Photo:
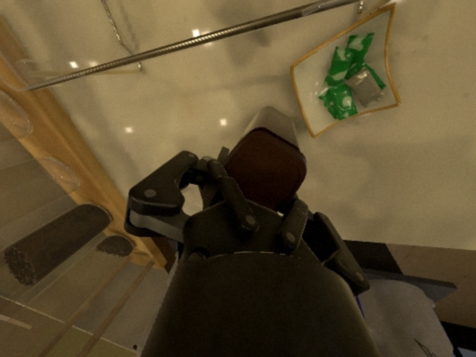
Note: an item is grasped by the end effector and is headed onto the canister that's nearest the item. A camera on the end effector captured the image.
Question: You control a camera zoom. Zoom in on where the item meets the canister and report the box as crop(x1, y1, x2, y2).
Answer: crop(180, 60, 340, 220)
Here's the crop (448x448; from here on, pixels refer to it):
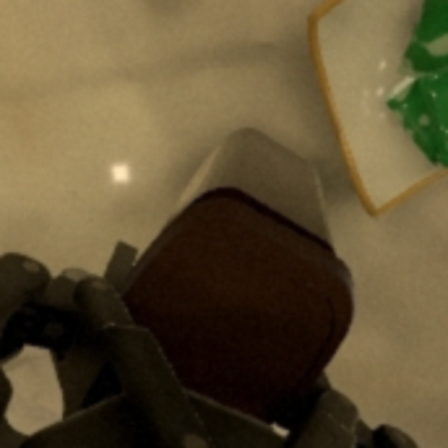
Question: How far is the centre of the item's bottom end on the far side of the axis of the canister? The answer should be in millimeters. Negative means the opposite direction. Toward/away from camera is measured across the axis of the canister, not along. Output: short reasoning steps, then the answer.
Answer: Leading end at (203, 345), canister at (210, 316)
Gap along the axis ≈ 18.2 mm
Pushed straight on, it lands at (210, 317)
Its miss has a component of 1.1 px away from the camera
Scale that way ≈ 2.19 px/mm
Offset = 1.1 / 2.19 = 0.5 mm
Answer: 0.5
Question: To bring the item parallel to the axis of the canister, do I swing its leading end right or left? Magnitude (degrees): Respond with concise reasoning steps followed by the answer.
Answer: Leading end at (203, 345)
10 mm back along its center line: (202, 364)
If it were straight, that would be at (199, 363)
The difference has a component of 3.3 px right
At about 3.05 px/mm, that's 3.3 / 3.05 = 1.1 mm
Its rear end leans asin(1.1 / 10) = 6° that way, so its leading end points left
Answer: 6° right
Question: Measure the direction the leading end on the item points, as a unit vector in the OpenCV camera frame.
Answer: [0.12, -0.59, 0.80]
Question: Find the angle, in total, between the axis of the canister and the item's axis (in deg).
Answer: 6
